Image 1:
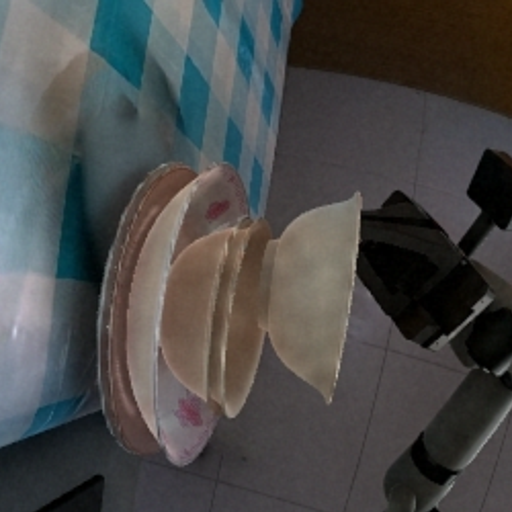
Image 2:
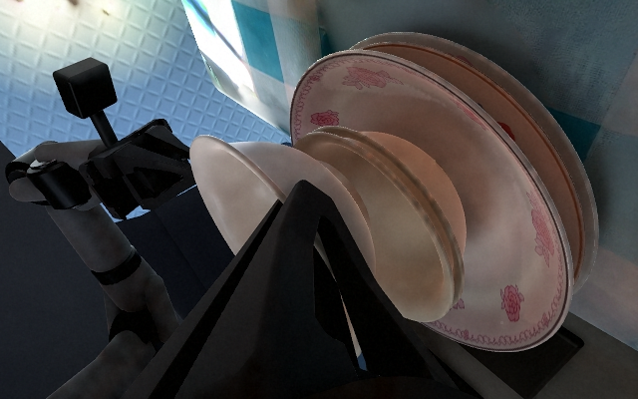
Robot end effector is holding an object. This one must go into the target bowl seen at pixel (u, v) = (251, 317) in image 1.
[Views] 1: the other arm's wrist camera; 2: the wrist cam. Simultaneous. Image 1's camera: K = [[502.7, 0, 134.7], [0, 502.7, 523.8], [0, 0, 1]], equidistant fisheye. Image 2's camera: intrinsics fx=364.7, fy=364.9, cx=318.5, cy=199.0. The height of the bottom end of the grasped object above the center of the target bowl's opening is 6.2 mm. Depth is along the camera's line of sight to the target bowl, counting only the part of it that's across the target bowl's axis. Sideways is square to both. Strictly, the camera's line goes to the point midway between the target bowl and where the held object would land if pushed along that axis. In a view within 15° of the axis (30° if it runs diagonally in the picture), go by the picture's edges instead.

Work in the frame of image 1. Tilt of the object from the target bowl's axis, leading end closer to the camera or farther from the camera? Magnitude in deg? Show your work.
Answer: If it were straight, the object would be seen about 80° from end-on
It's seen about 83° from end-on
Its back end leans 83 - 80 = 3° farther from the camera, so its leading end points closer to the camera
Answer: 3° closer
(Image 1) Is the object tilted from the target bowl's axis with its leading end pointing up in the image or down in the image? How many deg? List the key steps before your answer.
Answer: Leading end at (265, 284)
30 mm back along its center line: (321, 293)
If it were straight, that would be at (321, 295)
The difference has a component of 2.1 px up in the image
At about 1.85 px/mm, that's 2.1 / 1.85 = 1.1 mm
Its back end leans asin(1.1 / 30) = 2° that way, so its leading end points down in the image
Answer: 2° down
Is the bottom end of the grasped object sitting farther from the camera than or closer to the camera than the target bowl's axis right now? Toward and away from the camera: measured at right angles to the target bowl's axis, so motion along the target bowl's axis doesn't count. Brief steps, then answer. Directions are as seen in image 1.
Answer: Image 1: leading end at (265, 284), target bowl at (251, 317)
Image 2: leading end at (334, 202), target bowl at (358, 231)
Let g be the gap along the axis, d the offset away from image 1's camera, and s the offset downward in image 1
s ≈ -19.9 mm
In image 1 it looks 4.3 mm out along the axis: 0.98 g + 0.18 d + 0.01 s = 4.3
In image 2 it looks -18.3 mm across the axis (down is positive): 0.84 d + 0.54 s = -18.3
Solving: g = 6.2 mm, d = -9.0 mm
Answer: closer
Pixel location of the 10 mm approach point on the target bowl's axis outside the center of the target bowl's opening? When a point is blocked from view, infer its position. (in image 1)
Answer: (268, 321)
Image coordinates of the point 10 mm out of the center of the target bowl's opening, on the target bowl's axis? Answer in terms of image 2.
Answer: (344, 242)
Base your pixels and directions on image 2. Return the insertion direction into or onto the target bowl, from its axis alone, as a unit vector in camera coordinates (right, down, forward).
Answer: [0.76, -0.53, 0.39]
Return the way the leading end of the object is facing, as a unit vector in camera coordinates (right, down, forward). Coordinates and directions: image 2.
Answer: [0.73, -0.52, 0.44]
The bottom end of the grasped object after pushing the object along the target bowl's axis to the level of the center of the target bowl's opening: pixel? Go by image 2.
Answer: (343, 196)
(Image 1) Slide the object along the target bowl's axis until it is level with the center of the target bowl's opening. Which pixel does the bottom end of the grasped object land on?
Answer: (254, 282)
